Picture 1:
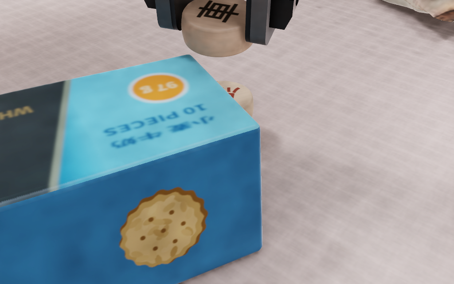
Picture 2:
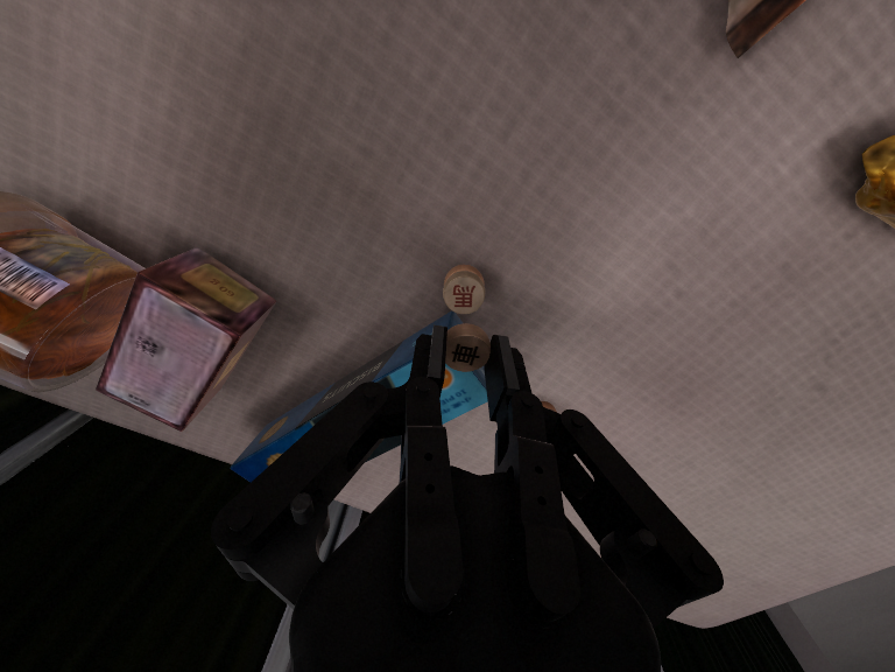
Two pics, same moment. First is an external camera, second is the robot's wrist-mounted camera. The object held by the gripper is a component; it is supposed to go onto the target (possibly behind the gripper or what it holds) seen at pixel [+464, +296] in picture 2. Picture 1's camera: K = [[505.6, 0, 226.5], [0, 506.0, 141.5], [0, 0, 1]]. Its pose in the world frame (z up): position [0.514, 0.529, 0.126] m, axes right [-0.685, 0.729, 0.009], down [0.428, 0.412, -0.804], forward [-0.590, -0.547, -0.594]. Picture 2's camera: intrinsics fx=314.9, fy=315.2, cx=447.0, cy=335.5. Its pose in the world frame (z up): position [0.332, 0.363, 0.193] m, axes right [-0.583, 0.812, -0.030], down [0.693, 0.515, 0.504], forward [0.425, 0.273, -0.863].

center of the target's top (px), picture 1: (222, 94)
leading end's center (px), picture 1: (219, 38)
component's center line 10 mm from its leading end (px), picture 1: (218, 12)
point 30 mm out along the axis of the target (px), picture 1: (222, 24)
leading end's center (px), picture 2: (465, 341)
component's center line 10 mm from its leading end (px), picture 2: (465, 354)
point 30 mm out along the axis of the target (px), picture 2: (465, 319)
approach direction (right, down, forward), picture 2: [0.03, -0.50, 0.86]
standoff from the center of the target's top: 30.1 mm
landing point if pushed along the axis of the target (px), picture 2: (464, 315)
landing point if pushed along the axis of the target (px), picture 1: (219, 112)
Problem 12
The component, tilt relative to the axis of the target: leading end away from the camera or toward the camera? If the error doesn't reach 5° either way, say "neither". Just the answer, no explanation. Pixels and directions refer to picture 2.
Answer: toward
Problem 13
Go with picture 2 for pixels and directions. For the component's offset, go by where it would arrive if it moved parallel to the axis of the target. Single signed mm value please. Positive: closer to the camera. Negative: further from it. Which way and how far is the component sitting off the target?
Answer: -12.9
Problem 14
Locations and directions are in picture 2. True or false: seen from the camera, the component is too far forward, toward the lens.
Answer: False
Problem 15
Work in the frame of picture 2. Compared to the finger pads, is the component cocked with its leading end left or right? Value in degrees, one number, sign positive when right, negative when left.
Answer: 0
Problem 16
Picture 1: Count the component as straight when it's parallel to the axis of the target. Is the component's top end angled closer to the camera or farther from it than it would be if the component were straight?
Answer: It's angled closer to the camera.
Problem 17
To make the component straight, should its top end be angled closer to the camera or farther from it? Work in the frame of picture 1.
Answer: It should be angled farther from the camera.
